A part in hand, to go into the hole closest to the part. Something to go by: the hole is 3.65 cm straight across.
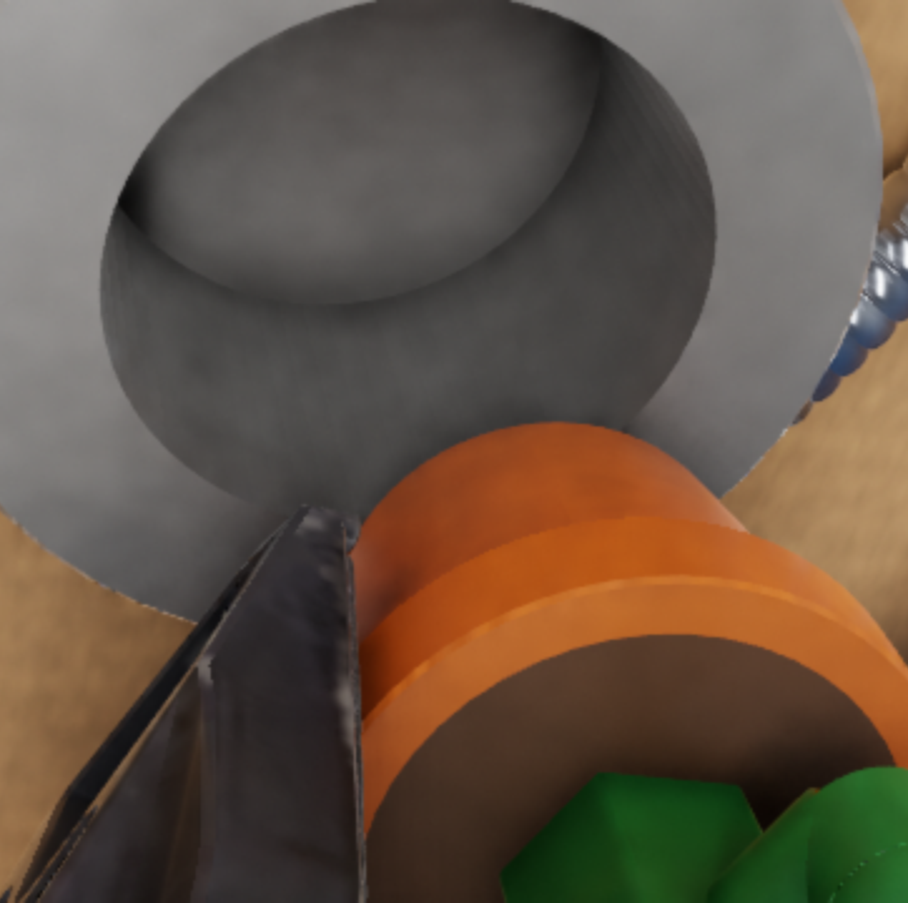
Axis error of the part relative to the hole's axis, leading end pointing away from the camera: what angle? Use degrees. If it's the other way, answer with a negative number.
15
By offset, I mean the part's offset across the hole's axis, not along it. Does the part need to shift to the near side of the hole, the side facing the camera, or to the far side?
near
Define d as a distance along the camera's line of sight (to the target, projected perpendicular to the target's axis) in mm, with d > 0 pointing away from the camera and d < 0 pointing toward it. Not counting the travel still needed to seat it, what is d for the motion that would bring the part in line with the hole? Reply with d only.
-24.5
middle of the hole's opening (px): x=418, y=287
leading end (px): x=539, y=611
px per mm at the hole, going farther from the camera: 14.1
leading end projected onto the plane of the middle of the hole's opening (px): x=524, y=568
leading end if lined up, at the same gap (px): x=432, y=328
